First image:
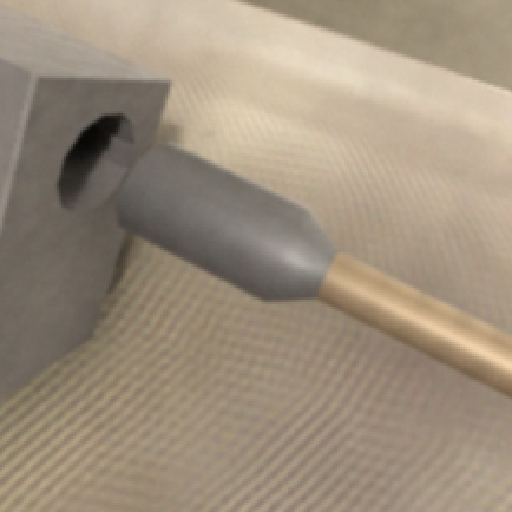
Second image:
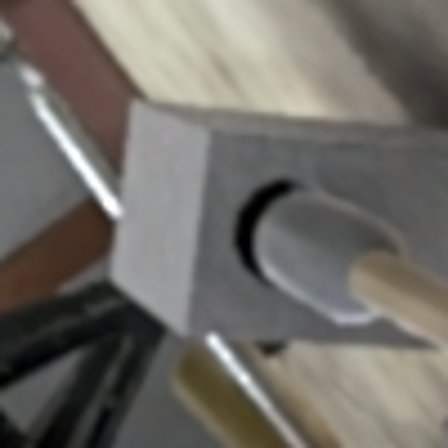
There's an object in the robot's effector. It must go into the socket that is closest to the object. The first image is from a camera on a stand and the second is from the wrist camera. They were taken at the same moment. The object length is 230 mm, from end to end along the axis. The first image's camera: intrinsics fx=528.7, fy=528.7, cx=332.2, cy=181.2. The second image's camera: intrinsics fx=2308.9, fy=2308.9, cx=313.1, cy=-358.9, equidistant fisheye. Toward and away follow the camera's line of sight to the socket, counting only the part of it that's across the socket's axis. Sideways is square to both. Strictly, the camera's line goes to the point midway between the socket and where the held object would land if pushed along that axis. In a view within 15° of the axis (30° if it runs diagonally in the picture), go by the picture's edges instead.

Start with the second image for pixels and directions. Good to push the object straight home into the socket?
Yes. It's lined up and straight, so guide it straight in.

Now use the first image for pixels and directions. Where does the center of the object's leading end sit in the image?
[150, 186]

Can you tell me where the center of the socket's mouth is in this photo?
[99, 163]

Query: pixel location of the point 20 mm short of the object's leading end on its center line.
[275, 249]

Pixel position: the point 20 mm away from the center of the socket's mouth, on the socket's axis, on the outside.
[221, 222]

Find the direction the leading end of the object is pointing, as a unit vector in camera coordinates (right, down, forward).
[-0.89, -0.42, 0.16]

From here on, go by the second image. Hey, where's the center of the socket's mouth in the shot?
[287, 232]

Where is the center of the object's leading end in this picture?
[304, 240]

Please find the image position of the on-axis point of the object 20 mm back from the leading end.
[353, 267]

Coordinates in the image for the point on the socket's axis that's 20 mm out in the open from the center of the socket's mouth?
[332, 256]

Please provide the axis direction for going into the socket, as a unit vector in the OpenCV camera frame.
[-0.30, 0.09, 0.95]

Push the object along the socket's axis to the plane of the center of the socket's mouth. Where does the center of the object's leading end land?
[286, 231]

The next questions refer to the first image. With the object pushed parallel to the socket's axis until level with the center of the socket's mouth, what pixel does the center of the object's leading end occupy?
[100, 162]

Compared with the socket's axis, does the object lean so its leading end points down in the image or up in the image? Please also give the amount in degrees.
1° up
